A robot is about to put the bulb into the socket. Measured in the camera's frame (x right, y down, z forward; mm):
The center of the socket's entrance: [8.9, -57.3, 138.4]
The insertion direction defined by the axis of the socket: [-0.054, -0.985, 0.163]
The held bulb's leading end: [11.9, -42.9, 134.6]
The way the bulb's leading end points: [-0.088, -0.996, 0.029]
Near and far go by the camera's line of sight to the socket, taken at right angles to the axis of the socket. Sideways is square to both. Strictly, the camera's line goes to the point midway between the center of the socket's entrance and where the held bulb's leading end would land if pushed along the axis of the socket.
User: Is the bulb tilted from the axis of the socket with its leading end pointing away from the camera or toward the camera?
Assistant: toward
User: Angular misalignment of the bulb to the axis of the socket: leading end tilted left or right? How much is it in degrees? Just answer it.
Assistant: left, 1°
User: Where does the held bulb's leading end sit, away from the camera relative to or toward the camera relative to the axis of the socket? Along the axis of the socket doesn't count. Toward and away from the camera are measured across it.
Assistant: toward
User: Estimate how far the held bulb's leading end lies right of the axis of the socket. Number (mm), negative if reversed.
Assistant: 2.4
